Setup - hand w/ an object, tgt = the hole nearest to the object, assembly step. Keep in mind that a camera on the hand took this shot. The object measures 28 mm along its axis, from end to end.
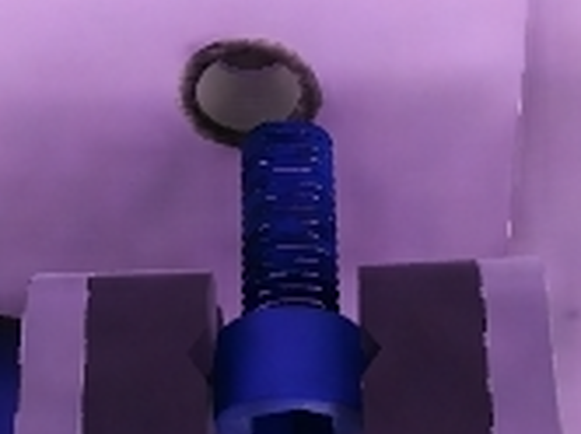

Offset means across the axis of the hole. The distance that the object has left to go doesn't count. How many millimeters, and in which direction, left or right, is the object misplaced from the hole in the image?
3.5 mm, right
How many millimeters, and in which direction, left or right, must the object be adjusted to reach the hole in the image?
3.5 mm, left
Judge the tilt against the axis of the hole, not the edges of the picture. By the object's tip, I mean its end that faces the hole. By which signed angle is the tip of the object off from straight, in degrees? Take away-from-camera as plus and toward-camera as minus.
-13°
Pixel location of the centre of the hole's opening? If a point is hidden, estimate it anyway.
[248, 95]
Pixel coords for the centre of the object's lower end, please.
[286, 142]
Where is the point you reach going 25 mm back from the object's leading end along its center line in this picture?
[287, 396]
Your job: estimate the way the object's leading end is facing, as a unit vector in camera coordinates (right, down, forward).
[0.01, -0.87, 0.49]
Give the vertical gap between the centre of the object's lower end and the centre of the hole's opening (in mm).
3.6 mm
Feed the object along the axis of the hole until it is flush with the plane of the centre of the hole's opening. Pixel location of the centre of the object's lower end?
[286, 116]
